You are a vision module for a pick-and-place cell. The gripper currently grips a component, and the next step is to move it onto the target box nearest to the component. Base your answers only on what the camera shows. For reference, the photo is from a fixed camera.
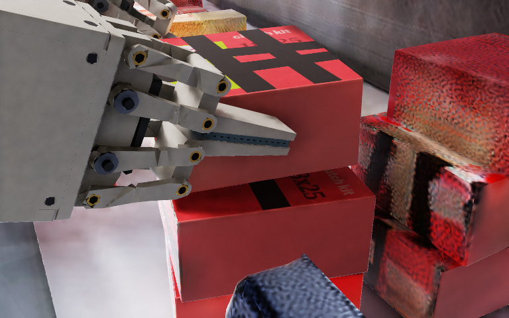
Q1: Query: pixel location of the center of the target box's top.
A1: (254, 164)
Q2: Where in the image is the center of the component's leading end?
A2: (239, 138)
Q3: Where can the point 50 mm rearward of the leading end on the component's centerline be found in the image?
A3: (235, 67)
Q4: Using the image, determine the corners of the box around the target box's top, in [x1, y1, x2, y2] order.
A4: [152, 122, 377, 222]
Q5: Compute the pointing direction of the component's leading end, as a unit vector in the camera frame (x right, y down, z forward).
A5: [0.03, 0.88, 0.48]
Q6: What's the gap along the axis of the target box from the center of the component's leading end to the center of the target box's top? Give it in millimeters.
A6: 12.3 mm
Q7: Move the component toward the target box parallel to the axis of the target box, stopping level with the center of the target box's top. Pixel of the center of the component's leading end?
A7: (239, 155)
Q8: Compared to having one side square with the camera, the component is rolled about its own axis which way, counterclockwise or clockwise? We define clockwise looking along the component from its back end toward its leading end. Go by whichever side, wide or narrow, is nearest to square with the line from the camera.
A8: Counterclockwise
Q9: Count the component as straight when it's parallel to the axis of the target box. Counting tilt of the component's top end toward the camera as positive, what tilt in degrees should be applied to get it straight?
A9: -3°
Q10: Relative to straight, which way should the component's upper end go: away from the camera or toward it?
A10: Its upper end should go away from the camera.
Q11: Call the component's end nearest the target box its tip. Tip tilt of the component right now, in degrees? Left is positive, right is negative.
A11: -2°
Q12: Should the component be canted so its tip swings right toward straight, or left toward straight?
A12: Left
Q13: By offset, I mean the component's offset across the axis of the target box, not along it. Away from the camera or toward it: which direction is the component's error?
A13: Away from the camera.
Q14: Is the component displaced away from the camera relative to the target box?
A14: Yes
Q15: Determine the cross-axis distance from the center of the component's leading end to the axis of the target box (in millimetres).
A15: 16.9 mm
